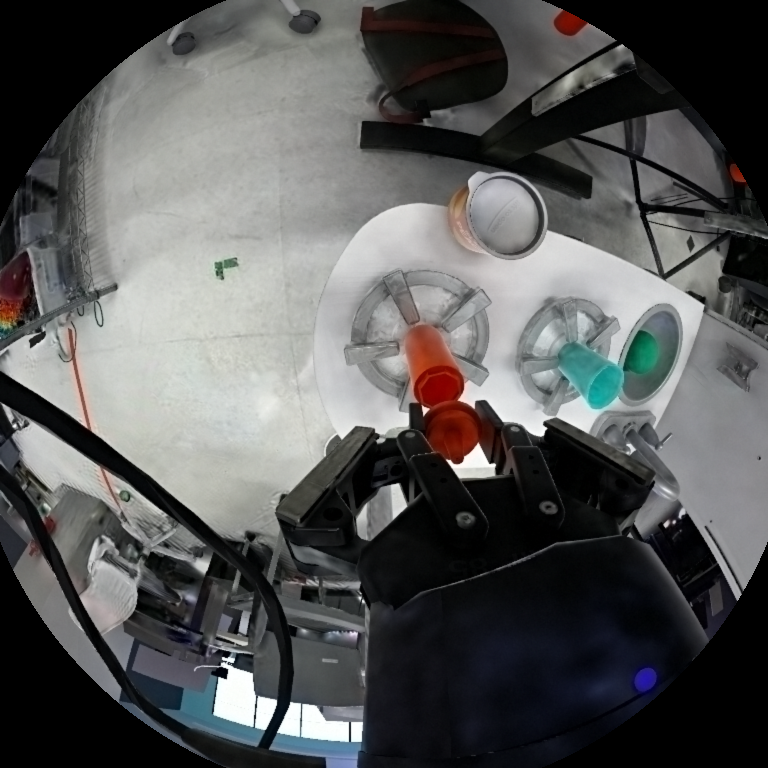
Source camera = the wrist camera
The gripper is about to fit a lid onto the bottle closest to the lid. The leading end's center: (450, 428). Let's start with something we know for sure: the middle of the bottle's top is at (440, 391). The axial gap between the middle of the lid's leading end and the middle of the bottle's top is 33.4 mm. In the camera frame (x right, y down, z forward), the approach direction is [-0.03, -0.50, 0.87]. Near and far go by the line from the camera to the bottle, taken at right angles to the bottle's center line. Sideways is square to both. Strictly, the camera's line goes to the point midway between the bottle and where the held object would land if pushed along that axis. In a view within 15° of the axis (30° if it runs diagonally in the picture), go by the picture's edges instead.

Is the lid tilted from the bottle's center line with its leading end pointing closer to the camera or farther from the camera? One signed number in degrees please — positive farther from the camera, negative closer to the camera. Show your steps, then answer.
Leading end at (450, 428)
30 mm back along its center line: (459, 457)
If it were straight, that would be at (463, 466)
The difference has a component of 8.7 px closer to the camera
At about 1.35 px/mm, that's 8.7 / 1.35 = 6.4 mm
Its rear end leans asin(6.4 / 30) = 12° that way, so its leading end points farther from the camera
Final answer: 12

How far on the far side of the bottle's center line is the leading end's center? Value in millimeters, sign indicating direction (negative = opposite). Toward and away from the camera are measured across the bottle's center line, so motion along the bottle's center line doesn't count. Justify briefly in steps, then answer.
Leading end at (450, 428), bottle at (440, 391)
Gap along the axis ≈ 33.4 mm
Pushed straight on, it lands at (439, 397)
Its miss has a component of 4.9 px farther from the camera
Scale that way ≈ 1.25 px/mm
Offset = 4.9 / 1.25 = 3.9 mm
Final answer: 3.9

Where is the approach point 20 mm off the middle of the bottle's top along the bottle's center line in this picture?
(447, 408)

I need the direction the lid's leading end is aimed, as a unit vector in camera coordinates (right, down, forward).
[0.06, -0.32, 0.95]

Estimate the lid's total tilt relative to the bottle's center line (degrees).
12°
